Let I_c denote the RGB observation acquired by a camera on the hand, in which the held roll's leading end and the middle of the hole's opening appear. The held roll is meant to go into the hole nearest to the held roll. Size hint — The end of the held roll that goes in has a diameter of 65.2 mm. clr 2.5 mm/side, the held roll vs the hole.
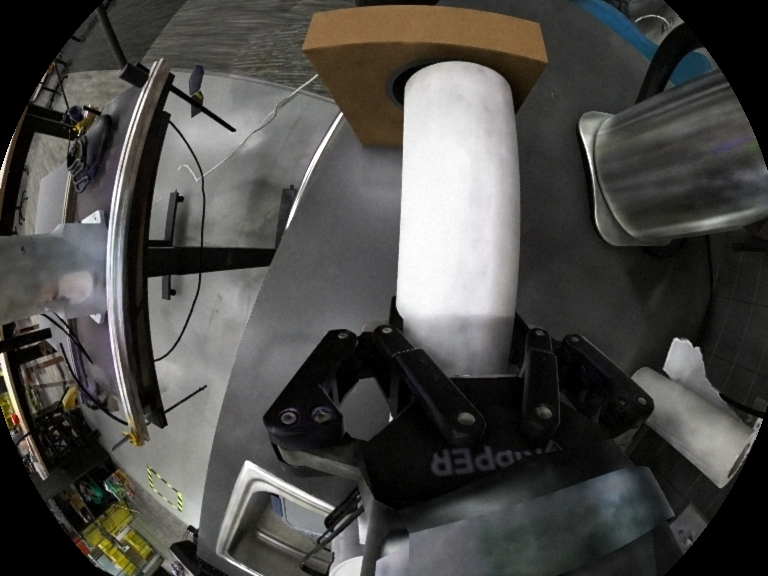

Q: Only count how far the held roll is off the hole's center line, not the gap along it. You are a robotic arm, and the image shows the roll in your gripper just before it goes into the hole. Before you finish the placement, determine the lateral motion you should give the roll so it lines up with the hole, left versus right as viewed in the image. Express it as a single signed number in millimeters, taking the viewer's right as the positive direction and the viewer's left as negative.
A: -8.4 mm
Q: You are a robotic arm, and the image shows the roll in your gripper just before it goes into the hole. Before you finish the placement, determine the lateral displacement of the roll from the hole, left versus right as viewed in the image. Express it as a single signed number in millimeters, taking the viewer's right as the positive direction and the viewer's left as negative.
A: +8.4 mm
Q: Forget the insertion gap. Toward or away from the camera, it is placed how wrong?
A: Too much toward the camera
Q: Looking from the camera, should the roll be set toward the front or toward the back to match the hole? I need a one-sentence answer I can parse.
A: It should be set toward the back.
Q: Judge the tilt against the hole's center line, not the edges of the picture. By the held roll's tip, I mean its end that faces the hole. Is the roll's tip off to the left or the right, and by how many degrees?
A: The left, 3.3°
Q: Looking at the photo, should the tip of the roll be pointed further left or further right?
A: It should be pointed further right.
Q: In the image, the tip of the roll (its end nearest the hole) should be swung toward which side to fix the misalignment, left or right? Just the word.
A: right
